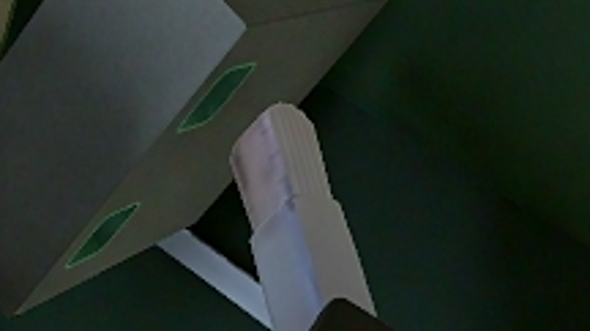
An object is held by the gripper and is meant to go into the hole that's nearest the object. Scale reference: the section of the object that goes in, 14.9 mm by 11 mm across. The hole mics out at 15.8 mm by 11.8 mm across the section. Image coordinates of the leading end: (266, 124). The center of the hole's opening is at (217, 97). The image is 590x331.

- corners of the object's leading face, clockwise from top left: (267, 98), (305, 105), (264, 149), (227, 143)
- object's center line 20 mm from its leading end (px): (294, 220)
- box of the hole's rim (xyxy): [176, 63, 256, 131]
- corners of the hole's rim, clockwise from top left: (224, 72), (256, 63), (210, 119), (176, 131)
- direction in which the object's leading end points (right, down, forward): [-0.24, -0.71, 0.66]
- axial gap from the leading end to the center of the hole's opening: 10 mm
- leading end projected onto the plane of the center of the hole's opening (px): (231, 85)
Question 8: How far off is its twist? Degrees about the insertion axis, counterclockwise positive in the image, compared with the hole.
+9.1
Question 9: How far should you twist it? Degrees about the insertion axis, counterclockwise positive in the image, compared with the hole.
-9.1
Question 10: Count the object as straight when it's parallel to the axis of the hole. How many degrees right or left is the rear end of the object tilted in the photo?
21.8° left.
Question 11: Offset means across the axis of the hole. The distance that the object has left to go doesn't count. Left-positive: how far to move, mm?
3 mm
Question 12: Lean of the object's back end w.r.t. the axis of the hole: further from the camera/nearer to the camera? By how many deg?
22.6° nearer
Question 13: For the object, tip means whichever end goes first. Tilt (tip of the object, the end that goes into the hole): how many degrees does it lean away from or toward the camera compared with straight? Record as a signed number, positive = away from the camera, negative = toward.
22.6°
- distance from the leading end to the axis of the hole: 4 mm
